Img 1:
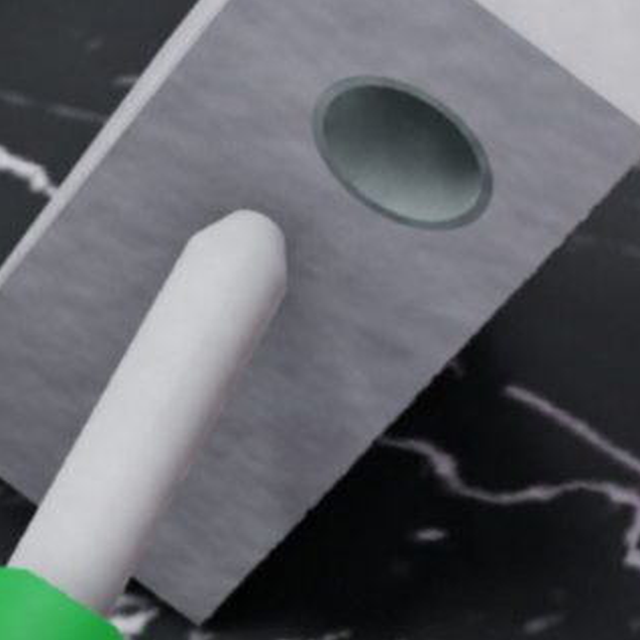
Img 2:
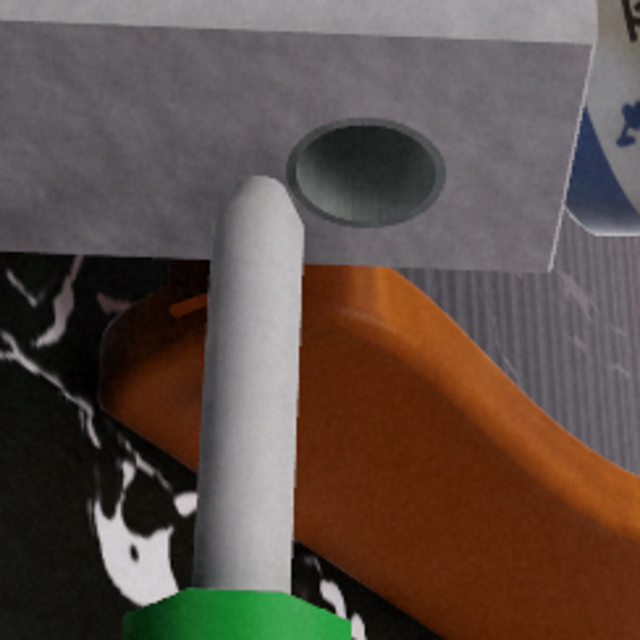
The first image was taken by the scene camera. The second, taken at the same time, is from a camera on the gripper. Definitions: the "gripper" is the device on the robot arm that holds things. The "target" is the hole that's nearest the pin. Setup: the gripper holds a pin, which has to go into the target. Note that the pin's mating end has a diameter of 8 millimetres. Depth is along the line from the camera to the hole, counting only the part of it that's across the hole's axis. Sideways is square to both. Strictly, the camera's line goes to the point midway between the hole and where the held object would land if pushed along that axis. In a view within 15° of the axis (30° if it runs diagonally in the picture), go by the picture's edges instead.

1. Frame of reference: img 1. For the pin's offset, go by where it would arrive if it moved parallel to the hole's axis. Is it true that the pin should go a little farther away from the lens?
No

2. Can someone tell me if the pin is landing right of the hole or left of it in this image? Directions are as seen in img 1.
It's landing left of it.

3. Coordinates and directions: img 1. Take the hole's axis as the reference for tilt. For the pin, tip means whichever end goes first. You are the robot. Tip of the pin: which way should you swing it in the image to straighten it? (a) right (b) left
a
